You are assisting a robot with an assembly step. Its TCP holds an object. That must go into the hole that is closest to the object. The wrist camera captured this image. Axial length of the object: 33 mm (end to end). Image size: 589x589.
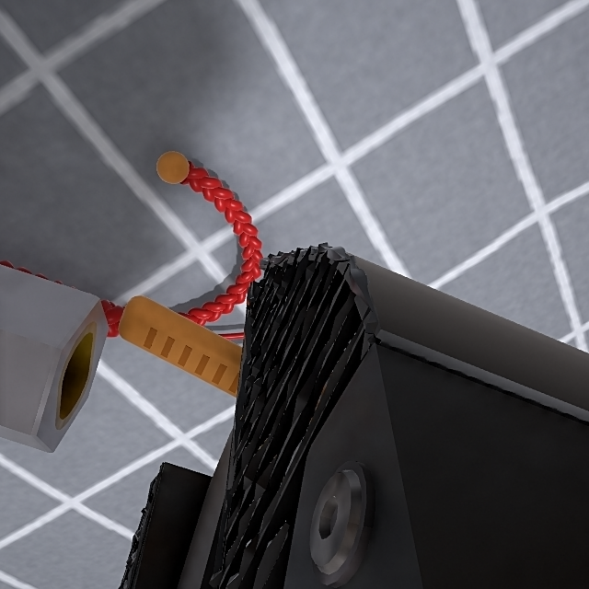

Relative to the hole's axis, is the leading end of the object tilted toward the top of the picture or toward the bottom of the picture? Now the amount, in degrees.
Up, 9°
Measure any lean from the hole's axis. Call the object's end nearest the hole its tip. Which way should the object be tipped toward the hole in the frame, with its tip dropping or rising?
dropping
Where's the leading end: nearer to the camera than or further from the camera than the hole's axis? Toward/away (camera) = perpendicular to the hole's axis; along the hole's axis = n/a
Further
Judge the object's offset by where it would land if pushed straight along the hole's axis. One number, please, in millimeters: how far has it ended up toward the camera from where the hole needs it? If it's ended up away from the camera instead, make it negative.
-3.2 mm
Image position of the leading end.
(123, 312)
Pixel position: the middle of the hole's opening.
(76, 376)
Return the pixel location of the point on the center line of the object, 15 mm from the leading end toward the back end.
(221, 363)
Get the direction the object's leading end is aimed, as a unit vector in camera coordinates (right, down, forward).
[-0.88, -0.47, -0.04]
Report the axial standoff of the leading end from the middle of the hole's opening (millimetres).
2.2 mm
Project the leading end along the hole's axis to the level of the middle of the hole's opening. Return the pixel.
(108, 307)
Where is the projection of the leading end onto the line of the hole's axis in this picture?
(92, 381)
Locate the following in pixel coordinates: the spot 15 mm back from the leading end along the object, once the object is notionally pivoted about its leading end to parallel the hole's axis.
(228, 346)
